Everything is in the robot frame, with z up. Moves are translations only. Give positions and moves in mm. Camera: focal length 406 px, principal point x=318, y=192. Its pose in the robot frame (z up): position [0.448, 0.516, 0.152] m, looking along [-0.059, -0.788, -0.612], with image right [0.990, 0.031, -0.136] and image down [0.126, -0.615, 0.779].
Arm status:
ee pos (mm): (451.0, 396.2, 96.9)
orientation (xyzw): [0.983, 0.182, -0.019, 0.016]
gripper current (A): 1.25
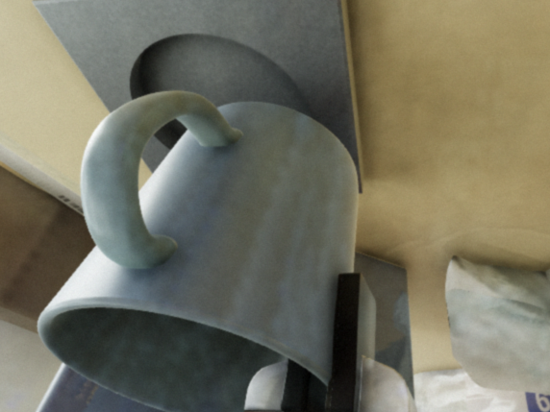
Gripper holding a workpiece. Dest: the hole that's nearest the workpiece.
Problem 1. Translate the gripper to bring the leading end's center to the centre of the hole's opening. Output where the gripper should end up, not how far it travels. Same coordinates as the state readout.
(423.0, 403.5, 70.8)
